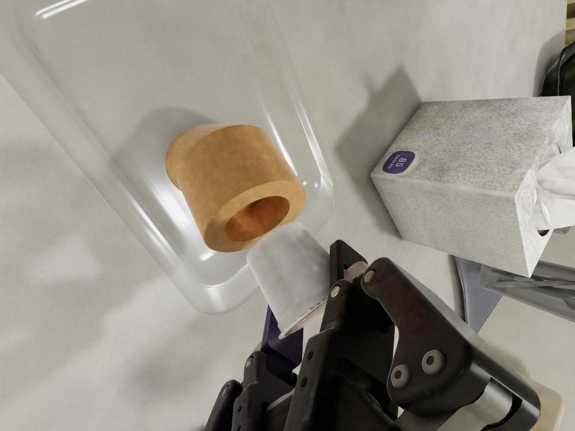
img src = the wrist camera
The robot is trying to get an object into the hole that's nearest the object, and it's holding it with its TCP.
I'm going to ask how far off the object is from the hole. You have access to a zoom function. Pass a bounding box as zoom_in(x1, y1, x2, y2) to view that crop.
zoom_in(140, 120, 370, 350)
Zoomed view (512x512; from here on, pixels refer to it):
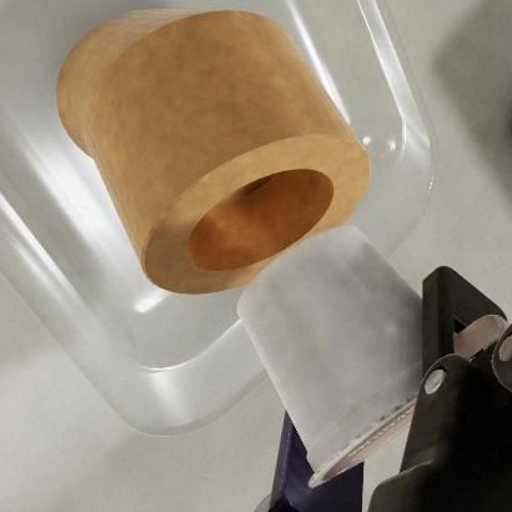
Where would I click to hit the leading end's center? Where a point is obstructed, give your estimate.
[299, 271]
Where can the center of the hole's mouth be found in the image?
[262, 222]
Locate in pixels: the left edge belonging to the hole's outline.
[191, 261]
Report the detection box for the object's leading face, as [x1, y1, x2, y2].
[235, 224, 359, 316]
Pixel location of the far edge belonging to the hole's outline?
[279, 252]
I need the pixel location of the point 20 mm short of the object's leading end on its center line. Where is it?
[345, 337]
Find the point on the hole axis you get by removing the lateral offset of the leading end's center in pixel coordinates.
[292, 276]
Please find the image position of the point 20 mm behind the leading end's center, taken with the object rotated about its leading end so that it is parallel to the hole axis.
[337, 340]
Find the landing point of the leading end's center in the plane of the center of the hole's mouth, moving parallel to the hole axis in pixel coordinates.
[269, 218]
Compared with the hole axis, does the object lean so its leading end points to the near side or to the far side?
near side
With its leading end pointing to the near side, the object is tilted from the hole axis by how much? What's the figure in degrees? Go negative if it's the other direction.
4.9
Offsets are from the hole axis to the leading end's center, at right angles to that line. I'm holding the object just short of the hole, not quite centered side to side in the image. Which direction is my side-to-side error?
Rightward.
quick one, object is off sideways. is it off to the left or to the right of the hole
to the right
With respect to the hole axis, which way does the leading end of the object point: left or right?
left
